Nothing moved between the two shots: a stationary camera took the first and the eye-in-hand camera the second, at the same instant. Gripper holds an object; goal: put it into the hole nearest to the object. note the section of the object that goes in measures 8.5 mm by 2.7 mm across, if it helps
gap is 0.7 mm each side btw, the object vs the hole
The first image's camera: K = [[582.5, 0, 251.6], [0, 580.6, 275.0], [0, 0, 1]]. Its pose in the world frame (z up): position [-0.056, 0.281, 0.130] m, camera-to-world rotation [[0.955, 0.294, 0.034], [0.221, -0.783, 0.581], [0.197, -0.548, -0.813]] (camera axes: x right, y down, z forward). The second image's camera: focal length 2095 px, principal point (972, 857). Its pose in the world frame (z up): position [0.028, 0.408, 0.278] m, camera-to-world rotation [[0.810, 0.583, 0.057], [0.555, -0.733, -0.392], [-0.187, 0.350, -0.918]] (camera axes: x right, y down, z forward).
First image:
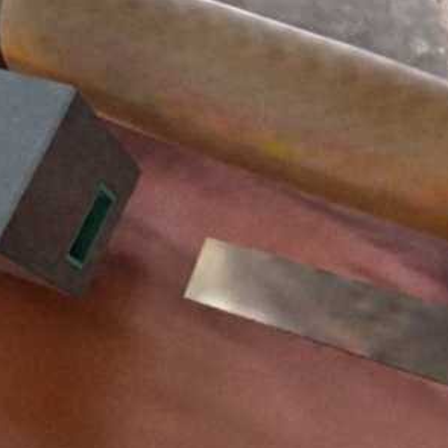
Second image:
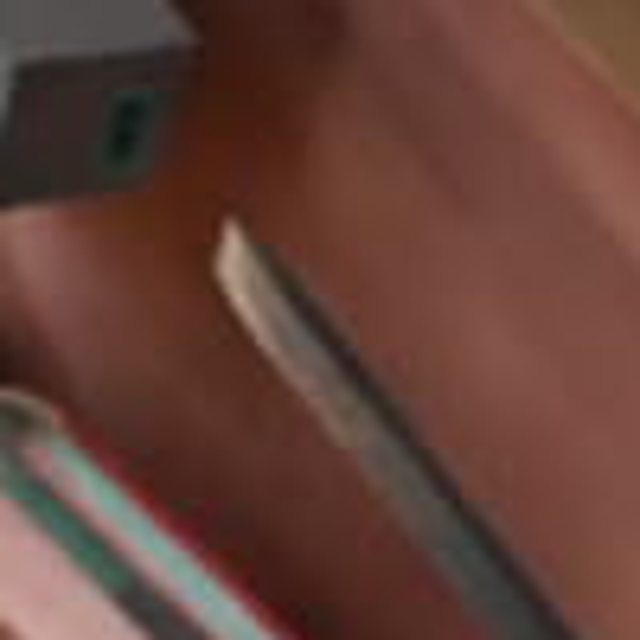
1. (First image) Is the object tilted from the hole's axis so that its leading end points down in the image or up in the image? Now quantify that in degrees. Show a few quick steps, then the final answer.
Leading end at (195, 267)
20 mm back along its center line: (341, 313)
If it were straight, that would be at (340, 314)
The difference has a component of 1.6 px up in the image
At about 8.18 px/mm, that's 1.6 / 8.18 = 0.2 mm
Its back end leans asin(0.2 / 20) = 1° that way, so its leading end points down in the image
Answer: down, 1°

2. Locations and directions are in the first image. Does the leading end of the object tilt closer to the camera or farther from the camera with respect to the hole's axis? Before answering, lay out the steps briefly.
If it were straight, the object would be seen about 67° from end-on
It's seen about 68° from end-on
Its back end leans 68 - 67 = 1° farther from the camera, so its leading end points closer to the camera
Answer: closer

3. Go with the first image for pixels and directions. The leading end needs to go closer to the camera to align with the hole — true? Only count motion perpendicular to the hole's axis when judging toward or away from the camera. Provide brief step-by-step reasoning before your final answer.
The first image: leading end at (195, 267), hole at (91, 226)
The second image: leading end at (224, 243), hole at (123, 132)
Let g be the gap along the axis, d the offset away from the first image's camera, and s the offset downward in the first image
s ≈ 0.9 mm
In the first image it looks 14.2 mm out along the axis: 0.83 g + 0.56 d = 14.2
In the second image it looks 1.7 mm across the axis (right is positive): 0.91 d - 0.42 s = 1.7
Solving: g = 15.6 mm, d = 2.3 mm
Answer: yes

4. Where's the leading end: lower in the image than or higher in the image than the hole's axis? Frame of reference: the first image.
lower

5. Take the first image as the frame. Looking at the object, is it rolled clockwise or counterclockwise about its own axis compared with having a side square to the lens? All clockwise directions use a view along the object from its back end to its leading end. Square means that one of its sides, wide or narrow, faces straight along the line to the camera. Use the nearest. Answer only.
clockwise
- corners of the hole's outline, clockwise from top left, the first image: (100, 188), (113, 201), (82, 263), (68, 253)
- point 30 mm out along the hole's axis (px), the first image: (295, 292)
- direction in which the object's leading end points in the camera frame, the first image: [-0.92, -0.29, 0.28]
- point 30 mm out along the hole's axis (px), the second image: (283, 350)
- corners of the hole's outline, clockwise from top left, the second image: (116, 100), (151, 95), (129, 163), (95, 169)
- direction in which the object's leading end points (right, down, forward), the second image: [-0.62, -0.78, 0.10]
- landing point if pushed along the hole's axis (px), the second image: (143, 132)
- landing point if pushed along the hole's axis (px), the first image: (98, 235)

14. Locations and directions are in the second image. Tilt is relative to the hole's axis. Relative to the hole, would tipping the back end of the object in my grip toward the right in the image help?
No

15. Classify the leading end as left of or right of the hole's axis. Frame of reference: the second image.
right

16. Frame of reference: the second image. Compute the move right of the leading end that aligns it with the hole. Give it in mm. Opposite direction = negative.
-1.7
